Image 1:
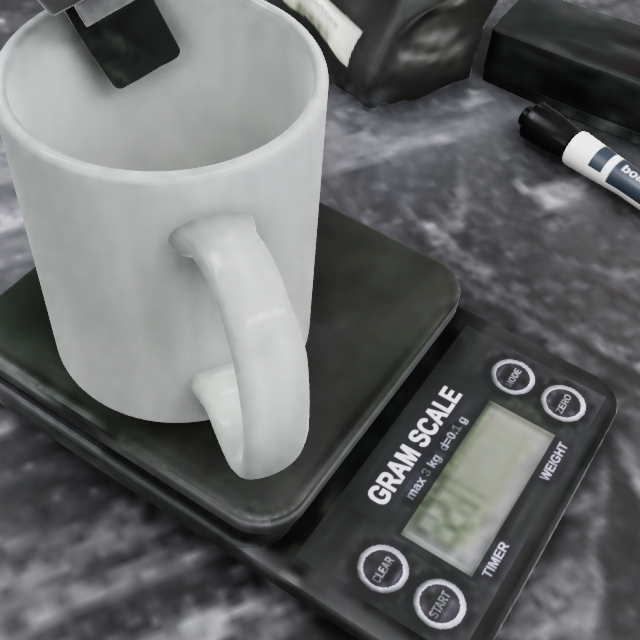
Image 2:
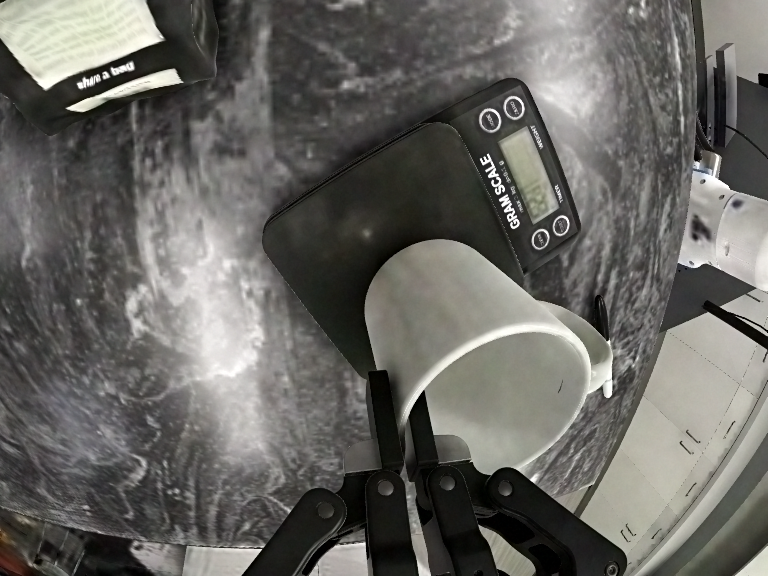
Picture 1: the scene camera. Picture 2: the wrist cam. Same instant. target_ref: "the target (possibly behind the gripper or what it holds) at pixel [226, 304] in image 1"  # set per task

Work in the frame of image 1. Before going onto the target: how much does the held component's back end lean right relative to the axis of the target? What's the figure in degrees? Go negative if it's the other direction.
-1.6
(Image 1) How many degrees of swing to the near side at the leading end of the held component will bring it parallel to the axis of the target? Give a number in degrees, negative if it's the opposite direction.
0.2
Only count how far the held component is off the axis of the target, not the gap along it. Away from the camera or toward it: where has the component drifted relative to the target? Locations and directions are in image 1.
Toward it
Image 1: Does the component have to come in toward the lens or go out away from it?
out
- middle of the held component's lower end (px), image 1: (184, 322)
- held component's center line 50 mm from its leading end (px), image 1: (174, 206)
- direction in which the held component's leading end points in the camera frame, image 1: [-0.05, 0.65, 0.76]
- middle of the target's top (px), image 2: (406, 265)
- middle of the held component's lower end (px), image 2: (432, 304)
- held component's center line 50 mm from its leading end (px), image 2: (462, 352)
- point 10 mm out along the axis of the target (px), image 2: (410, 270)
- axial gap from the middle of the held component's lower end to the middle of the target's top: 13 mm
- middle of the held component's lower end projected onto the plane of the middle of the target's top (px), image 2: (426, 295)
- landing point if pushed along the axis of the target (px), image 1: (185, 348)
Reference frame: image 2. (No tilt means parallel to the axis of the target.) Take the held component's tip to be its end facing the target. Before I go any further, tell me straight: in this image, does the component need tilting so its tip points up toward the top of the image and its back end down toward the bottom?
No
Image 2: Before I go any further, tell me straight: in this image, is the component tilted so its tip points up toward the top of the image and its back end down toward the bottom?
Yes
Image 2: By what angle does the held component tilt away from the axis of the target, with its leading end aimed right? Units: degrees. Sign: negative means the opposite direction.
0.4
